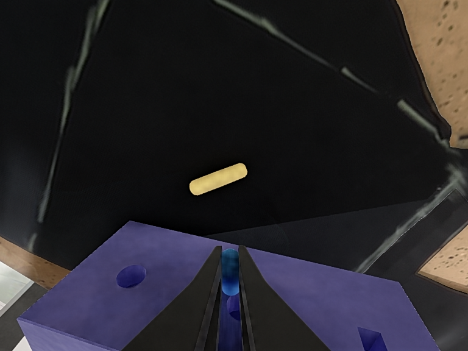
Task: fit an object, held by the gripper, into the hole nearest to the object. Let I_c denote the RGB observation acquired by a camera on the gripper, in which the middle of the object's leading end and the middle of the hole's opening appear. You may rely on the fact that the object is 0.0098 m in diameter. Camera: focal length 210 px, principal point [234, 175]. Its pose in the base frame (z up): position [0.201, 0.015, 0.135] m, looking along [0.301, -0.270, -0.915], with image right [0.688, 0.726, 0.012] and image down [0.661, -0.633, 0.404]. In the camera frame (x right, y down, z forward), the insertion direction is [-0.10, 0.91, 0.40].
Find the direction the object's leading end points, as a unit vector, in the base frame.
[0.74, -0.67, -0.02]
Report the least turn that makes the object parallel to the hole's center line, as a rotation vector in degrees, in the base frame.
[-1, -1, -7]
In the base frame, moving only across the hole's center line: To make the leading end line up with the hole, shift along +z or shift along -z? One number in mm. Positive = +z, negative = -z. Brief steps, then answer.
Move right ≈ 6.5 mm, along [0.75, 0.64, 0.16]
Move farther from the camera ≈ -5.8 mm, along [0.12, 0.11, -0.99]
z: 6.5 × 0.16 + -5.8 × -0.99 = 6.8 mm
Answer: +6.8
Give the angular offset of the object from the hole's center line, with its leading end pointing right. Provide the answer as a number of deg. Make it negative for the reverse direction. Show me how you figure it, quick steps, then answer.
Leading end at [231, 289]
20 mm back along its center line: [230, 261]
If it were straight, that would be at [235, 261]
The difference has a component of 5.0 px left
At about 2.04 px/mm, that's 5.0 / 2.04 = 2.5 mm
Its back end leans asin(2.5 / 20) = 7° that way, so its leading end points right
Answer: +7
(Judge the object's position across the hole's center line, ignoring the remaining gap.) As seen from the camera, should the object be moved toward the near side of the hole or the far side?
near
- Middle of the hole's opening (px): [241, 305]
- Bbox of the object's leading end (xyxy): [222, 281, 240, 297]
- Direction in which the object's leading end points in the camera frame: [0.03, 0.91, 0.42]
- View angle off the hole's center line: 35 deg
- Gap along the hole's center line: 2.8 mm
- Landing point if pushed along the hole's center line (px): [230, 292]
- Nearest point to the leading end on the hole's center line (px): [242, 302]
